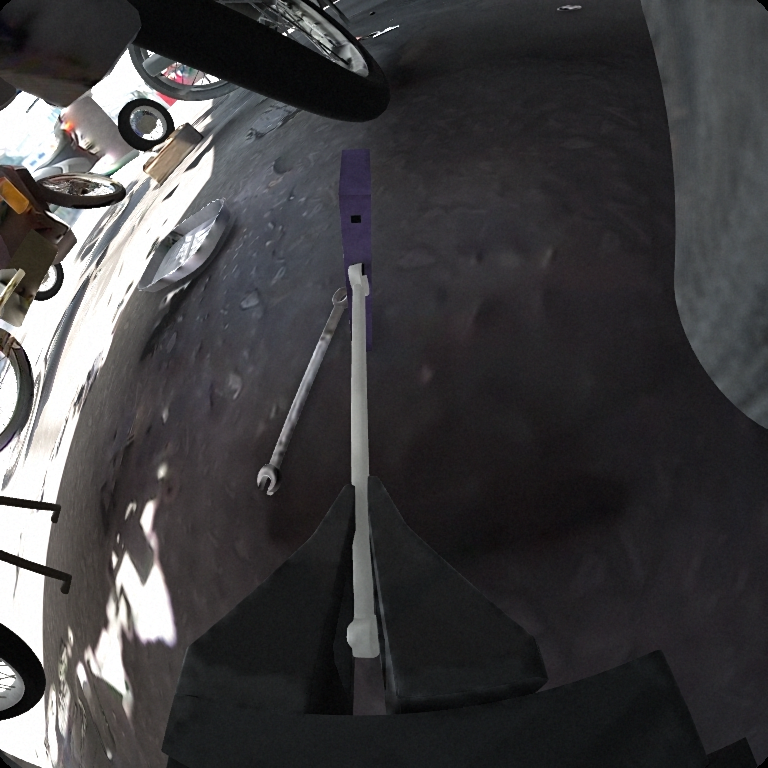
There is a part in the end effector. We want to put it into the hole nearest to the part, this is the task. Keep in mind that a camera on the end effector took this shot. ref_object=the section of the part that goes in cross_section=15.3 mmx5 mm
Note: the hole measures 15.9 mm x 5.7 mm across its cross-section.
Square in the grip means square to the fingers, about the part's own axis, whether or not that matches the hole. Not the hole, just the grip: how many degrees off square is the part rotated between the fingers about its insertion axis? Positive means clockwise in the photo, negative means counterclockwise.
-18°

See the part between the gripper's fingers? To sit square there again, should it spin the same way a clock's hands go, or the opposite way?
It should spin the same way as a clock's hands, by 18°.

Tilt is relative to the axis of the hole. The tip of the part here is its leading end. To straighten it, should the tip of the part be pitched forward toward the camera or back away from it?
The tip should be pitched forward toward the camera.

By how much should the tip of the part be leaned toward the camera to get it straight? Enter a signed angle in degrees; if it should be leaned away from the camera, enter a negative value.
8°

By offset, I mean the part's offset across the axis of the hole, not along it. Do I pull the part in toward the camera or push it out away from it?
Push it out away from the camera, 4.5 mm.

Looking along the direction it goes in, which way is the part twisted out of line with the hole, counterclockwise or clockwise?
It's twisted 18° counterclockwise out of line.

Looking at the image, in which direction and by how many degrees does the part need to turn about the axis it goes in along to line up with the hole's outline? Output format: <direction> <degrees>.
clockwise 18
